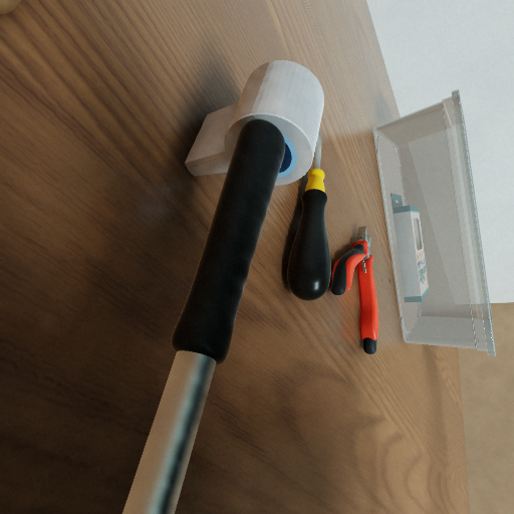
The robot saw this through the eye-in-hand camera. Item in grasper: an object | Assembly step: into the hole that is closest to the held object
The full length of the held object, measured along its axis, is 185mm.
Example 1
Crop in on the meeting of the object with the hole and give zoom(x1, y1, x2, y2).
zoom(140, 20, 380, 260)
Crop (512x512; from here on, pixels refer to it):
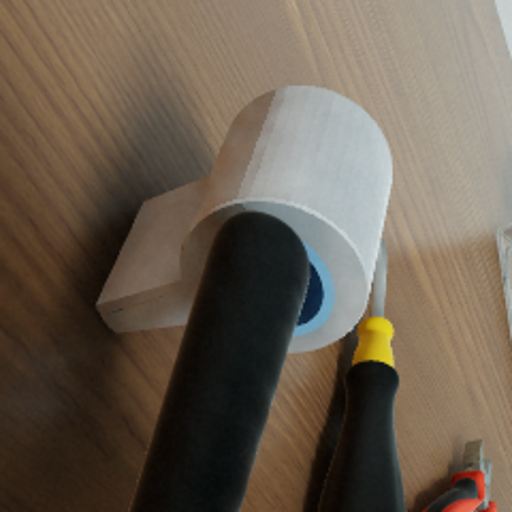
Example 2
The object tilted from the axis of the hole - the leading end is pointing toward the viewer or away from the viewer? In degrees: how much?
Toward, 1.3°
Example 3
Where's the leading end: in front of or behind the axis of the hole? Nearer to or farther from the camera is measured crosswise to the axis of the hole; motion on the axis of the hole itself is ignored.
In front
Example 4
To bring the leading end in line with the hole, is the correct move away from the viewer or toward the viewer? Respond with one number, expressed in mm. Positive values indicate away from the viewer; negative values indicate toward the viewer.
+8
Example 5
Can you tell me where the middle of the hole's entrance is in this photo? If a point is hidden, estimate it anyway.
(272, 284)
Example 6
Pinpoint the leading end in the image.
(266, 246)
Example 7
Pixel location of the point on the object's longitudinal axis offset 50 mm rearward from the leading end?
(193, 483)
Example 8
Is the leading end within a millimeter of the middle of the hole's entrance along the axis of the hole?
Yes
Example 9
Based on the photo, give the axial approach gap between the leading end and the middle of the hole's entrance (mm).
1 mm
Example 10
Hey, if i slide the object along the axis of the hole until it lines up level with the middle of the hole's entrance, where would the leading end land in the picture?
(266, 244)
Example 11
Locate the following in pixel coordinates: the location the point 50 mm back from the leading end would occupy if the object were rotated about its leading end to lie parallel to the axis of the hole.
(192, 478)
